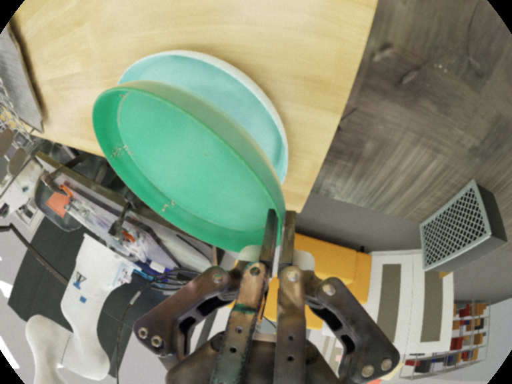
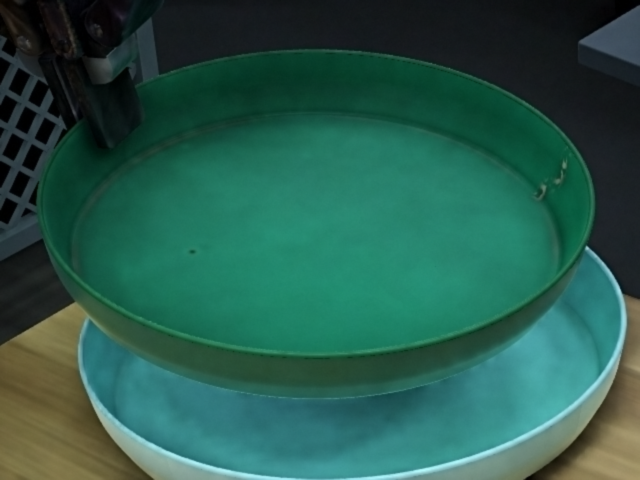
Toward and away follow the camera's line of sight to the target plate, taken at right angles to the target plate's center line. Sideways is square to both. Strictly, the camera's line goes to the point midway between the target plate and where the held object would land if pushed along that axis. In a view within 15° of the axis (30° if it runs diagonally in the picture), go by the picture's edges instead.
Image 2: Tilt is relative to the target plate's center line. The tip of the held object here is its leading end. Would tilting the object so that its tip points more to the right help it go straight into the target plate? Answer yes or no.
yes

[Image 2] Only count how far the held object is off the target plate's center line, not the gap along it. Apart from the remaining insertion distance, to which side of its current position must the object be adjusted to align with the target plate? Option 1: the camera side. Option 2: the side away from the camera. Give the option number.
1

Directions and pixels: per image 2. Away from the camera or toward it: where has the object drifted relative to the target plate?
Away from it

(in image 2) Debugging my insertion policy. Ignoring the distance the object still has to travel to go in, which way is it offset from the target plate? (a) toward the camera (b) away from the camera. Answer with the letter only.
b

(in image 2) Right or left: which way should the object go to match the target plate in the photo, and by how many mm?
Right, 9.3 mm

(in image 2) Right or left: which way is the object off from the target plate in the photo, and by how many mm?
Left, 9.3 mm

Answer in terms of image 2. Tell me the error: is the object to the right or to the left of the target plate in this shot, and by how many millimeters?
To the left, 9.3 millimeters

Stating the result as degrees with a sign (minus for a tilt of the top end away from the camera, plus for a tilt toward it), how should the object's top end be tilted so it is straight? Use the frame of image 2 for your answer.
-5°

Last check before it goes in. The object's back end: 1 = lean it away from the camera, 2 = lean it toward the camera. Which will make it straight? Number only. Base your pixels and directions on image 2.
1

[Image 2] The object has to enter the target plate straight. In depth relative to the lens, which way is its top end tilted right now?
Toward the lens
